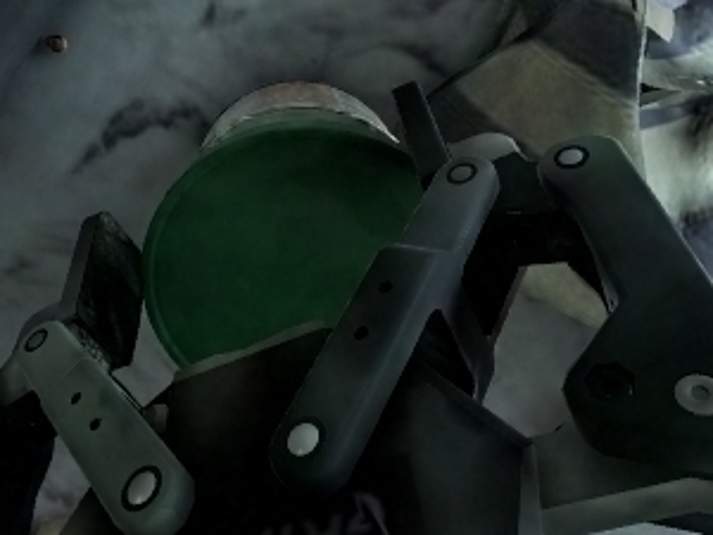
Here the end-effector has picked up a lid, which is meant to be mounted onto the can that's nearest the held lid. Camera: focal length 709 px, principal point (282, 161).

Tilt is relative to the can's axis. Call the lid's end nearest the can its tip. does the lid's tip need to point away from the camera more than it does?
yes
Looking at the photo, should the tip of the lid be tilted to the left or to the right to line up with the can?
To the left.
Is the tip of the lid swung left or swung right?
It's swung right.
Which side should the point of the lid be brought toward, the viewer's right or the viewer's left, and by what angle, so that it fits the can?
The viewer's left, 4°
